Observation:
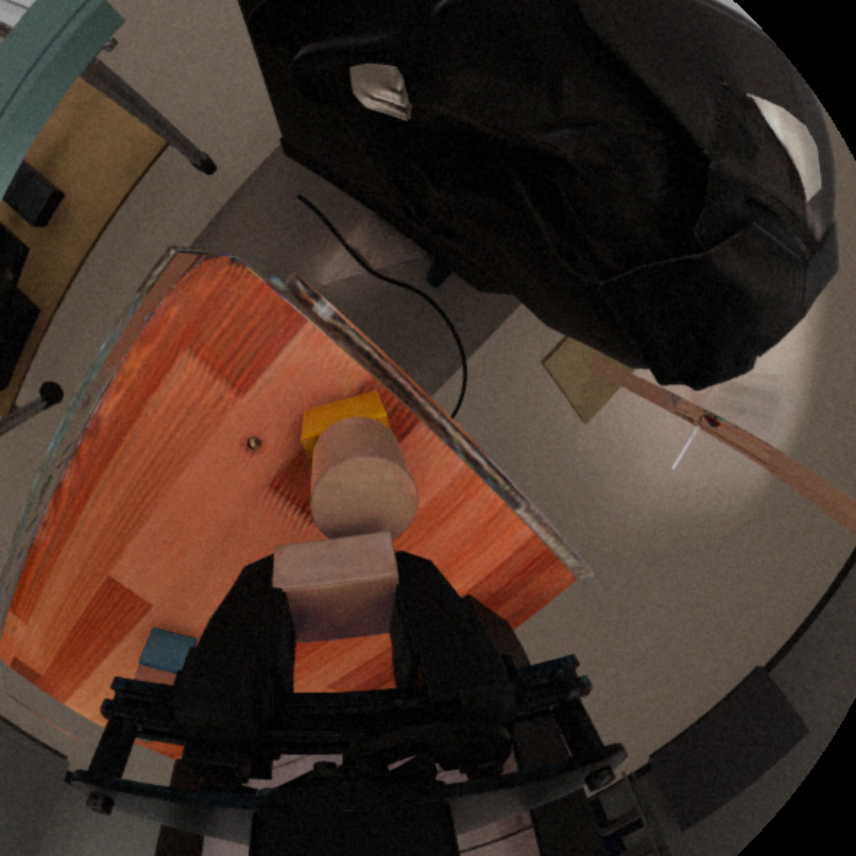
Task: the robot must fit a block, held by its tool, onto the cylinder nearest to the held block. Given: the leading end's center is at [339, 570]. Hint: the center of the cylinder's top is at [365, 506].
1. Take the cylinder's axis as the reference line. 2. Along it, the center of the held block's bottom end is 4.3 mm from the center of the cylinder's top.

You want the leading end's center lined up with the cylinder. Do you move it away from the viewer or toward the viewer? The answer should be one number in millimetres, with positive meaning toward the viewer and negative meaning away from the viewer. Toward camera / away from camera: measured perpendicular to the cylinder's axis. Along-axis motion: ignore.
17.6
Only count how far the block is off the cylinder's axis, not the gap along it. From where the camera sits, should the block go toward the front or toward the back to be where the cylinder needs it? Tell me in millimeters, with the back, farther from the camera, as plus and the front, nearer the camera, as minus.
-17.6 mm
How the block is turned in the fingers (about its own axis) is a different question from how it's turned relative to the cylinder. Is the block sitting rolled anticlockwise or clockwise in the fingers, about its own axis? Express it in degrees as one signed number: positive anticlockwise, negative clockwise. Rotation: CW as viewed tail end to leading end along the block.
6
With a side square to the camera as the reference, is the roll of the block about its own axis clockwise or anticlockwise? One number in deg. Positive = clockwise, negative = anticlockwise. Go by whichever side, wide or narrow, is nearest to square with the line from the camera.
-6
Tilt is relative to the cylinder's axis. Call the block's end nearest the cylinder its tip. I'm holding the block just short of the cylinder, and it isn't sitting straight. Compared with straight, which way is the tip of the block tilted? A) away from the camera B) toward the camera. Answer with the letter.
B
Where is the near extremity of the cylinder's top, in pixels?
[361, 456]
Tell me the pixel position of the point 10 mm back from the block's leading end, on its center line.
[341, 600]
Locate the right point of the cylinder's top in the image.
[419, 500]
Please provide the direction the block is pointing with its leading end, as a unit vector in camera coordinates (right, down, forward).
[-0.05, -0.55, 0.83]
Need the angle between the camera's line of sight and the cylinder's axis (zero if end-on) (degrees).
33
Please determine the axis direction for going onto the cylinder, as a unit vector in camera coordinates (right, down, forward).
[-0.03, -0.36, 0.93]
